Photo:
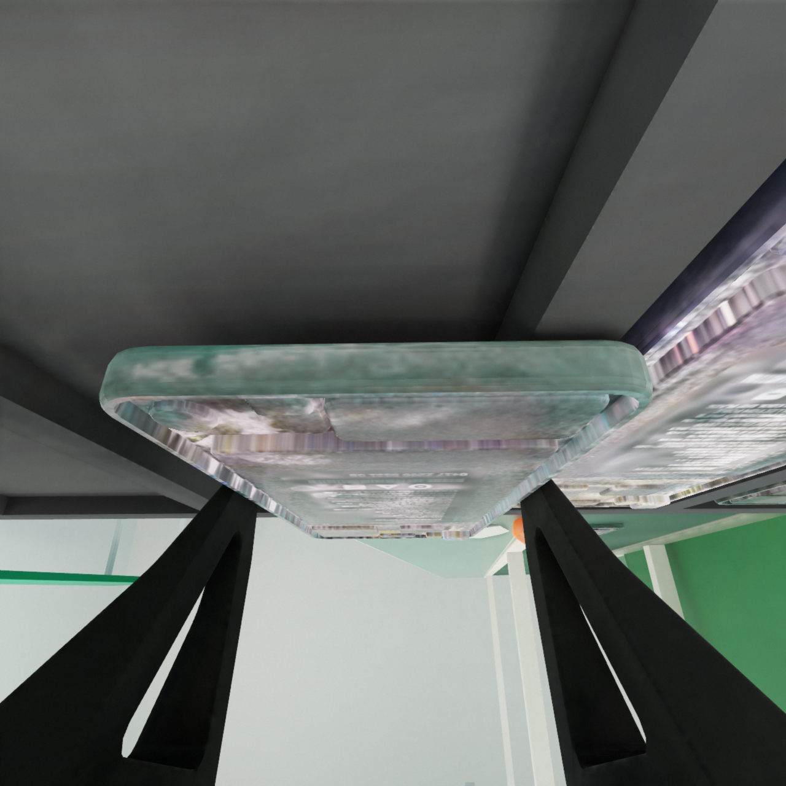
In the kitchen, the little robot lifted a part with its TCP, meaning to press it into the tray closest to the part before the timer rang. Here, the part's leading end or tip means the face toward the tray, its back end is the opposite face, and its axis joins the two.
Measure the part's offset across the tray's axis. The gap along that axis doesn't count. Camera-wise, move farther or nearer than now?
Nearer
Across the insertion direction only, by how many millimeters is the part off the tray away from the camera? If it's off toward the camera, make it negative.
+28.3 mm
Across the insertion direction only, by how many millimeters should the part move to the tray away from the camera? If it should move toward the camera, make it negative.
-28.3 mm
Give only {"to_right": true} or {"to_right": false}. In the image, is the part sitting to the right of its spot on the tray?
{"to_right": true}
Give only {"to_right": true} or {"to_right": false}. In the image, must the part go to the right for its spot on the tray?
{"to_right": false}
